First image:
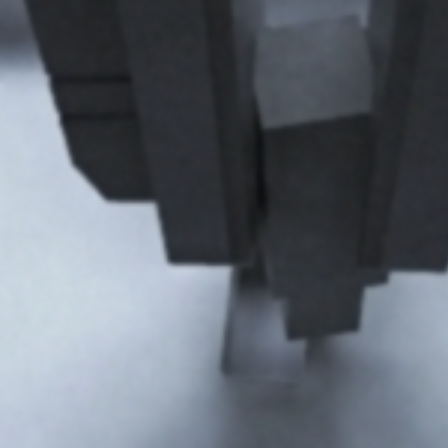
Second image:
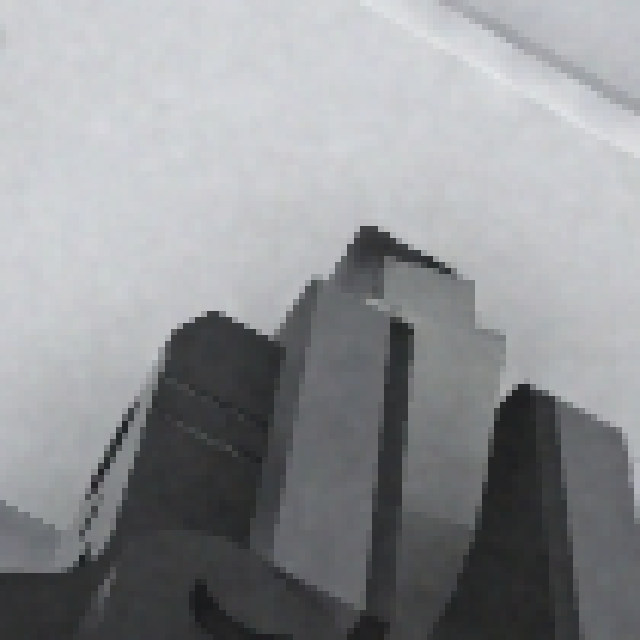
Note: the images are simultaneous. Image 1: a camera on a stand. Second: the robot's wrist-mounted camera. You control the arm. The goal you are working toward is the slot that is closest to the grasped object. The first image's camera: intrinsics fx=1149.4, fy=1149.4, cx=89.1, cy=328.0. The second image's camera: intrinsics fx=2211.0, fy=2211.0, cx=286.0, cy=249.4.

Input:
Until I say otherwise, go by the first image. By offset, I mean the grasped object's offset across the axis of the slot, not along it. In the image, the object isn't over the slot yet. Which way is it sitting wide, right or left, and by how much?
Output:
Right, 3.3 mm

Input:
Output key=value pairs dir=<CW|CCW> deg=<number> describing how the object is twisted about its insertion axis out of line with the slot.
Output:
dir=CCW deg=14

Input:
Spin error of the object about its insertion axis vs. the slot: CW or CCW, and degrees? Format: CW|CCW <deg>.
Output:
CCW 14

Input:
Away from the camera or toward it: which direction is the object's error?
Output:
Away from the camera.
